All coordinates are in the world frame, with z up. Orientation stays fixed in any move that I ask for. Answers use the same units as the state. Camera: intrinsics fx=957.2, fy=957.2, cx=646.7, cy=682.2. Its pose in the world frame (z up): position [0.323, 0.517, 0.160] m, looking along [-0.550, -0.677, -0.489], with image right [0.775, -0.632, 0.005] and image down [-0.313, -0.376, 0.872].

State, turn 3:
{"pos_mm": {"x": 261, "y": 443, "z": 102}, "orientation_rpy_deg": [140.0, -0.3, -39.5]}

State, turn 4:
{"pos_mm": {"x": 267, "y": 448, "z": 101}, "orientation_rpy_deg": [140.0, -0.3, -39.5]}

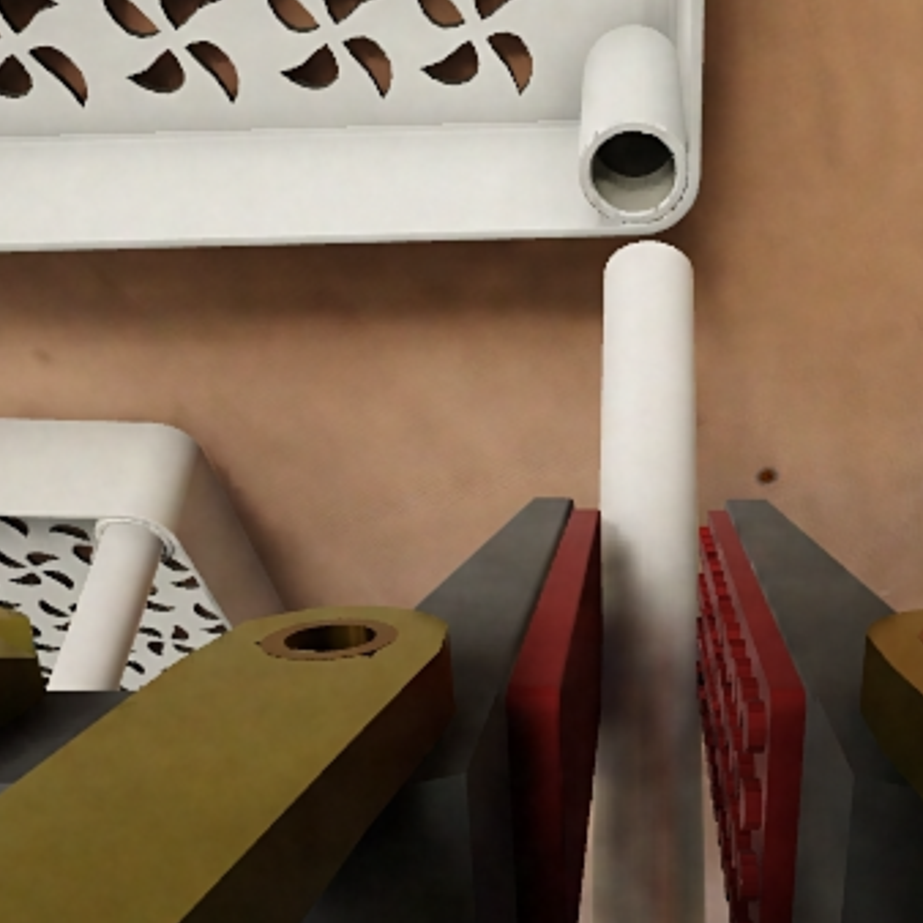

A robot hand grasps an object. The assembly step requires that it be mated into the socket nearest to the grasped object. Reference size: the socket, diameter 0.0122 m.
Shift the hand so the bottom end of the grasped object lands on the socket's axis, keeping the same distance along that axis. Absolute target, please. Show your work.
Now at {"x": 267, "y": 448, "z": 101}
Move by {"x": 0, "y": 3, "z": 0}
x: 267 + 0 = 267
y: 448 + 3 = 451
z: 101 + 0 = 101
Answer: {"x": 267, "y": 451, "z": 101}
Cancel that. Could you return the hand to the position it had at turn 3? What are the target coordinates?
{"x": 261, "y": 443, "z": 102}
